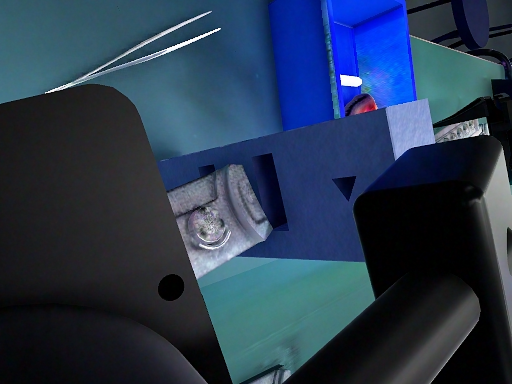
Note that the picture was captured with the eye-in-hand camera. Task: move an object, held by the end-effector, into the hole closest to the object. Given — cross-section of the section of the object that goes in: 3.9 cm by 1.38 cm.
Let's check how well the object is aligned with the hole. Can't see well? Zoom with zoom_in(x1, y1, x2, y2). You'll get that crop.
zoom_in(160, 130, 320, 290)
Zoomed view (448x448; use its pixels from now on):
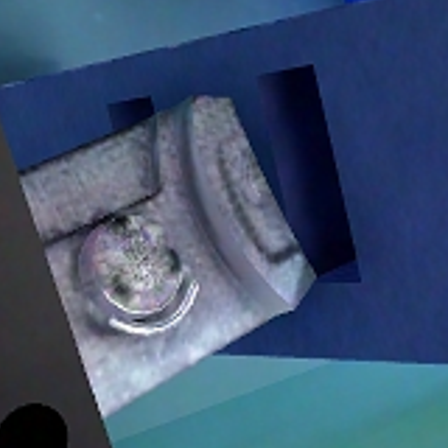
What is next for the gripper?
Swing the object's rear end 5.1° up in the image and 5.2° toward the camera, pivoting on its leading end. Twist it 13.5° clockwise, as seen from its rear end. Then guide it straight in.
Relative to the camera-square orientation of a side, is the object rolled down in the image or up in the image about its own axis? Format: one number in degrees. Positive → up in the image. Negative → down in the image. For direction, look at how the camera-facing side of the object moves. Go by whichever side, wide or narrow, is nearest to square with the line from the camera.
-1.0
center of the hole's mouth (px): x=307, y=177
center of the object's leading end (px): x=251, y=197
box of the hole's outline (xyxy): [255, 64, 362, 283]
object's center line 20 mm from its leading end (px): x=163, y=241
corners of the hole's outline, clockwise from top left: x=255, y=75, x=313, y=64, x=362, y=282, x=302, y=283
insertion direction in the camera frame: [0.68, -0.24, 0.70]
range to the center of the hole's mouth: 21.6 cm
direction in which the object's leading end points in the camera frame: [0.70, -0.34, 0.63]
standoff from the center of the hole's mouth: 15 mm
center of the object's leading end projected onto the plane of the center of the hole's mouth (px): x=306, y=177
